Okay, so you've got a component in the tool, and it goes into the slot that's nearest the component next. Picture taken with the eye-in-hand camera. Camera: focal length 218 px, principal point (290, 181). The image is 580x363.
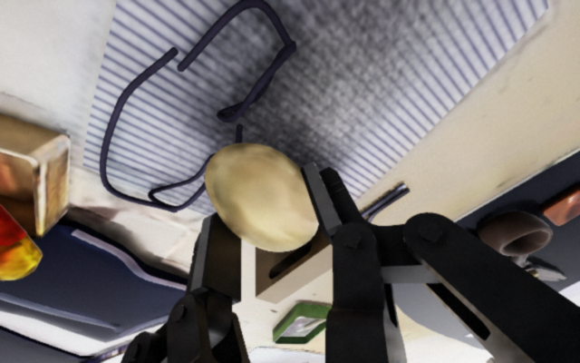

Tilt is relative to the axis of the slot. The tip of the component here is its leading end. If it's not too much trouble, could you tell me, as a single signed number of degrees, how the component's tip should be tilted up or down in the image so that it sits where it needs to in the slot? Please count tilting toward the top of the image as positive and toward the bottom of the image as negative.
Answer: +16°

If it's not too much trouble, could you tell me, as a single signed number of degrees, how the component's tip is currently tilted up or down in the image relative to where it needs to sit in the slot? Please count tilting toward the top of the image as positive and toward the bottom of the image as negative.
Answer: -16°

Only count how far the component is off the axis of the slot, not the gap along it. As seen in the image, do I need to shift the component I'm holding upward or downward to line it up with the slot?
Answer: downward

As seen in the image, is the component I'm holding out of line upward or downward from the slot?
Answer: upward

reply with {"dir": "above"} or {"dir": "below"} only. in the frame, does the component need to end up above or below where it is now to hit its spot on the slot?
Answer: {"dir": "below"}

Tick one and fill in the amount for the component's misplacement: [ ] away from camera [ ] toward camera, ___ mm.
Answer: Toward camera, 4 mm

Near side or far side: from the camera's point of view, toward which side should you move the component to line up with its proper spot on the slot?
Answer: Far side

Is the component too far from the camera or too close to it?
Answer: Too close to the camera, by 4 mm.

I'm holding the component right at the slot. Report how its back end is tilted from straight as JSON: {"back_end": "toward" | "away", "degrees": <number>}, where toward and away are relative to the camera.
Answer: {"back_end": "toward", "degrees": 20}
